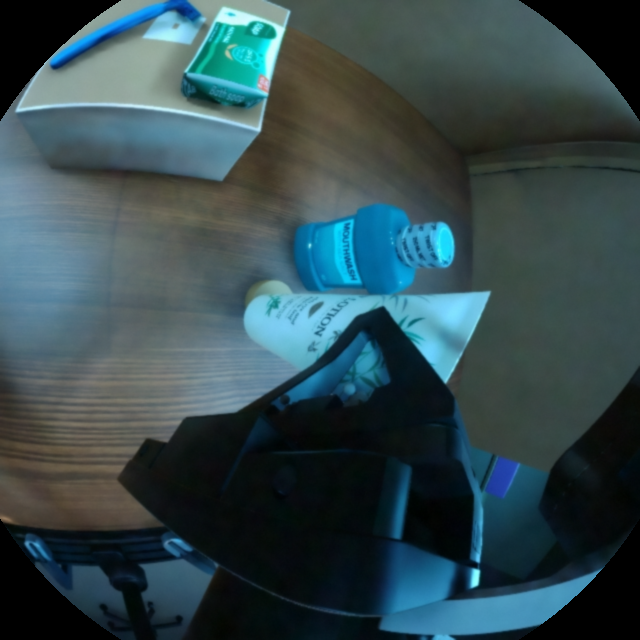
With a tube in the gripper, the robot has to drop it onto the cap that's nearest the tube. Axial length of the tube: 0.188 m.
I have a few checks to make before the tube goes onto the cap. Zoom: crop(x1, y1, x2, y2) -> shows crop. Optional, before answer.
crop(180, 240, 410, 470)
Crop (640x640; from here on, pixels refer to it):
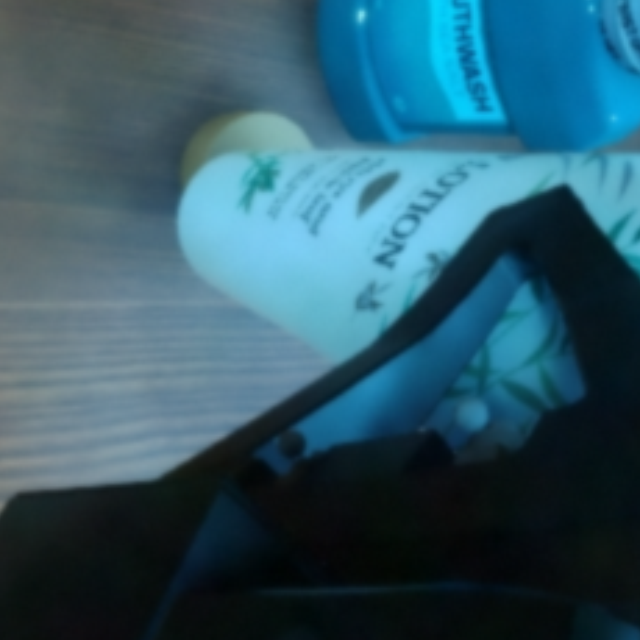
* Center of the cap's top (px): [263, 177]
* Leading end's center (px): [243, 221]
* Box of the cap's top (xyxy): [201, 110, 320, 243]
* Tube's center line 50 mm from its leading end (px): [309, 235]
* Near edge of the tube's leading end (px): [177, 209]
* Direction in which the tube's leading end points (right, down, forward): [-0.54, -0.08, 0.84]
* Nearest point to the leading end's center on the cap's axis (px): [272, 178]
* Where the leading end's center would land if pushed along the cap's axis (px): [234, 219]
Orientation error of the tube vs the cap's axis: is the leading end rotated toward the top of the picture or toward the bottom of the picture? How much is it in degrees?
Down, 2°
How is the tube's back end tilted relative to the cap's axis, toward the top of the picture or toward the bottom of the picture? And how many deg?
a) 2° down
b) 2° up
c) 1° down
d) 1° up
b
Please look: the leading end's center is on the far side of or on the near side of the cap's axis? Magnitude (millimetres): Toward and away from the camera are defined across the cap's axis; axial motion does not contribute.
Near side, 8 mm
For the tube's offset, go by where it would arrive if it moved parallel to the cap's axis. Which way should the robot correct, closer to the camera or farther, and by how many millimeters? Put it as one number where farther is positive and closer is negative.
+8 mm
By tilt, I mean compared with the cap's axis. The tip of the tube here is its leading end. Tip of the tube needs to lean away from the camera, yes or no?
No
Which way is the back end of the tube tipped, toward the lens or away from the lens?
Toward the lens
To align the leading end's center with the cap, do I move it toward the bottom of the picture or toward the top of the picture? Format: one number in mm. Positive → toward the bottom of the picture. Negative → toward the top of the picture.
-16
